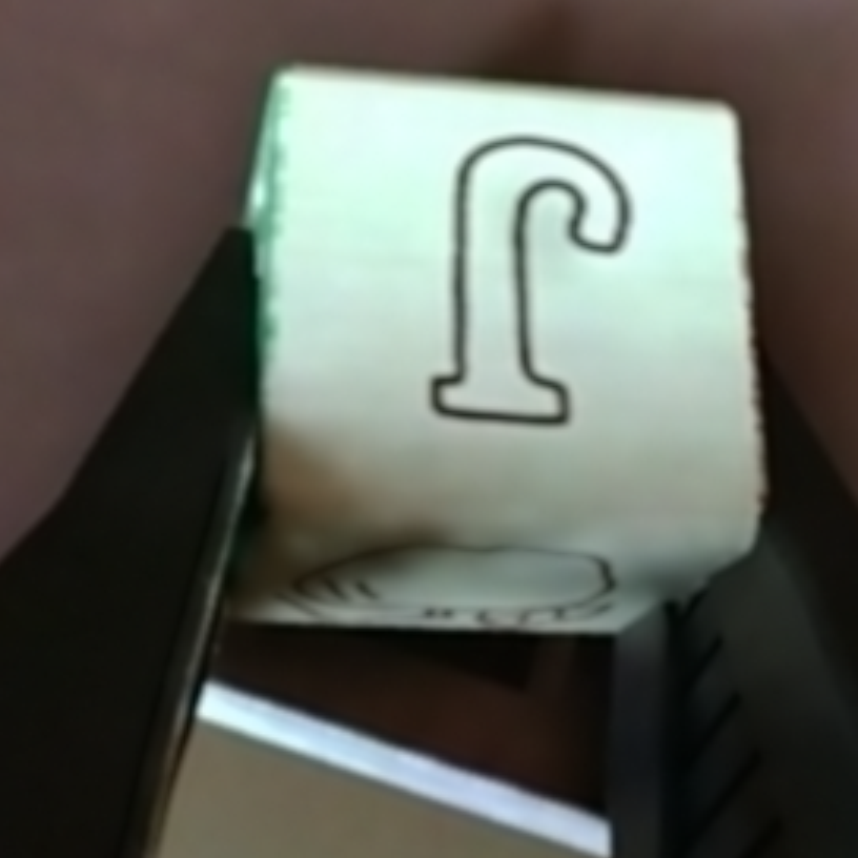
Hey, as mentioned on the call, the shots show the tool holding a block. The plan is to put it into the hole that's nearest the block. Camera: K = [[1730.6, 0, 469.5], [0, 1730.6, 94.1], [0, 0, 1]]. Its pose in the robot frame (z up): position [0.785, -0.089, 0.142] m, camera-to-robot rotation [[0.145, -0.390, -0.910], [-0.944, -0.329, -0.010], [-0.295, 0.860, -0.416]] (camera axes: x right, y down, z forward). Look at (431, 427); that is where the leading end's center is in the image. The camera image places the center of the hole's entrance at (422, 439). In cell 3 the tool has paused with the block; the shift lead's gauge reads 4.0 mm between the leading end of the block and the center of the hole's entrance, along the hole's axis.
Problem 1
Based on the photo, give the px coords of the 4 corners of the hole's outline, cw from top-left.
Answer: (299, 198), (662, 325), (558, 704), (158, 566)
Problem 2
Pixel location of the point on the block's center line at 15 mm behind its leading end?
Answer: (470, 365)
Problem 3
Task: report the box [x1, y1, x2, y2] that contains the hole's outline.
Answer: [158, 198, 662, 704]
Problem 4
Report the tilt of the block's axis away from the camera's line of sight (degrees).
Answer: 19
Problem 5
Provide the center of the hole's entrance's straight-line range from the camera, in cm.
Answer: 13.7 cm
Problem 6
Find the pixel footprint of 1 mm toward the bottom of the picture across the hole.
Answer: 12.9
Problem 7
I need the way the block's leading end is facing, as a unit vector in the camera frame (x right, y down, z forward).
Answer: [-0.20, 0.45, 0.87]
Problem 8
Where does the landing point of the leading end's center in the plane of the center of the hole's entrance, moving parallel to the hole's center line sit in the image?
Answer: (424, 438)
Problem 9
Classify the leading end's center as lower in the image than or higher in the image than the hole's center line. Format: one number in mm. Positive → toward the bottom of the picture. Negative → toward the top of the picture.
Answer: -0.1
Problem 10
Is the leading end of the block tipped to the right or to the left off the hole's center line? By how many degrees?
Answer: 3 degrees left
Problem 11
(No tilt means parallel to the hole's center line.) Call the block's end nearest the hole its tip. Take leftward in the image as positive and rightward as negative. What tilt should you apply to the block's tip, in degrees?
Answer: -3°
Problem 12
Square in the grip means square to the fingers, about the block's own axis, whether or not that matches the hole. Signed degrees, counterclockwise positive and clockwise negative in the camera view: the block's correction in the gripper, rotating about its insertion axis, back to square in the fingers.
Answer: -7°
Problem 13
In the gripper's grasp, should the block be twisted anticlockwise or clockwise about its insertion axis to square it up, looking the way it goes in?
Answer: Clockwise
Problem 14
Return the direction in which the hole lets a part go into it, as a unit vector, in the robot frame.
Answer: [-1.00, 0.00, 0.00]
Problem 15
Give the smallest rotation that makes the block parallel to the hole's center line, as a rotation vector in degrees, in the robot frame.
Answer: [0, -5, 2]
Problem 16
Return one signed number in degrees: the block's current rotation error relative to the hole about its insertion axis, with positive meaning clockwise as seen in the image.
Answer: -17
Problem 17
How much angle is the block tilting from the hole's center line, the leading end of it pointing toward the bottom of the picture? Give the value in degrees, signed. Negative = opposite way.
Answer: 4
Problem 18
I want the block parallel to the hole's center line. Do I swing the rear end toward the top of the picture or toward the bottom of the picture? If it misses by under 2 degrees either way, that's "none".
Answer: down
